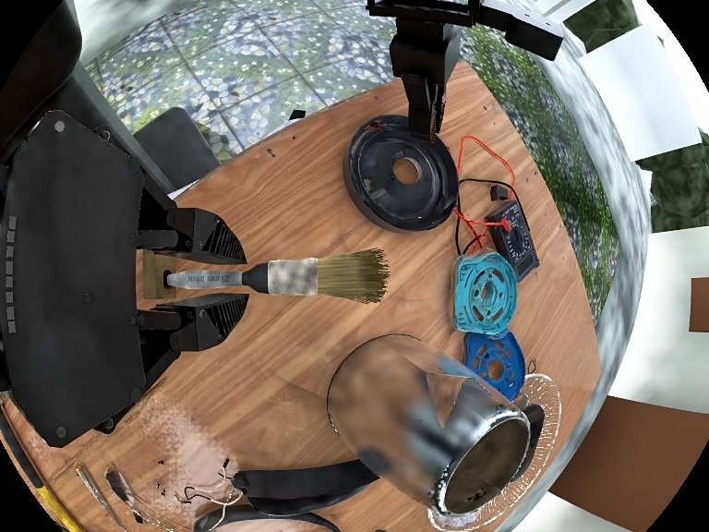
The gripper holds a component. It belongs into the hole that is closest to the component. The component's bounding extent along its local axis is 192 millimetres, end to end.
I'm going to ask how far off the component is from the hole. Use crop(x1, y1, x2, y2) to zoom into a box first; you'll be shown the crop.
crop(120, 240, 220, 340)
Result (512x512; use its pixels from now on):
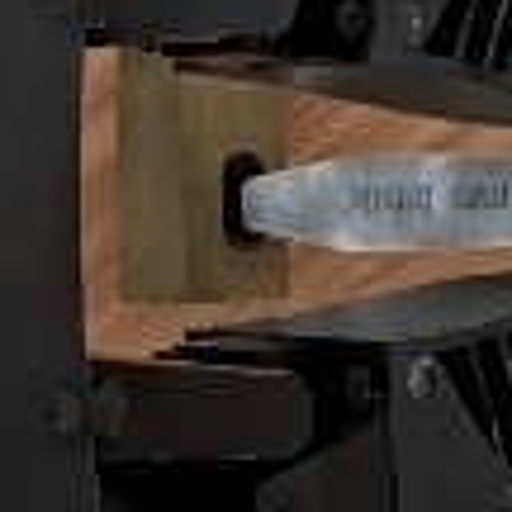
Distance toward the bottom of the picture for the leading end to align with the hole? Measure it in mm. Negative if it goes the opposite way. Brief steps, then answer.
Leading end at [255, 204], hole at [244, 201]
Gap along the axis ≈ 3.1 mm
Pushed straight in, it lands at [245, 204]
Its miss has a component of 3.6 px toward the bottom of the picture
Scale that way ≈ 5.76 px/mm
Offset = 3.6 / 5.76 = 0.6 mm
So: -0.6
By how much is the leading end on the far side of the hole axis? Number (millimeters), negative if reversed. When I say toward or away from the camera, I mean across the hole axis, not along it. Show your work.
Leading end at [255, 204], hole at [244, 201]
Gap along the axis ≈ 3.1 mm
Pushed straight in, it lands at [245, 204]
Its miss has a component of 0.6 px further from the camera
Scale that way ≈ 4.14 px/mm
Offset = 0.6 / 4.14 = 0.1 mm
So: 0.1
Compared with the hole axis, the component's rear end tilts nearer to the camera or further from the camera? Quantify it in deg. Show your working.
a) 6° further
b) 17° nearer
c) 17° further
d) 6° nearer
If it were straight, the component would be seen about 39° from end-on
It's seen about 33° from end-on
Its rear end leans 39 - 33 = 6° nearer to the camera, so its leading end points further from the camera
So: d
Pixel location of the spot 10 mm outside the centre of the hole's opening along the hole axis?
[279, 200]
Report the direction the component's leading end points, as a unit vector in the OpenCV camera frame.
[-0.95, 0.04, 0.31]
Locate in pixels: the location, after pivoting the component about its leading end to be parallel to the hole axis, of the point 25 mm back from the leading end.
[347, 201]
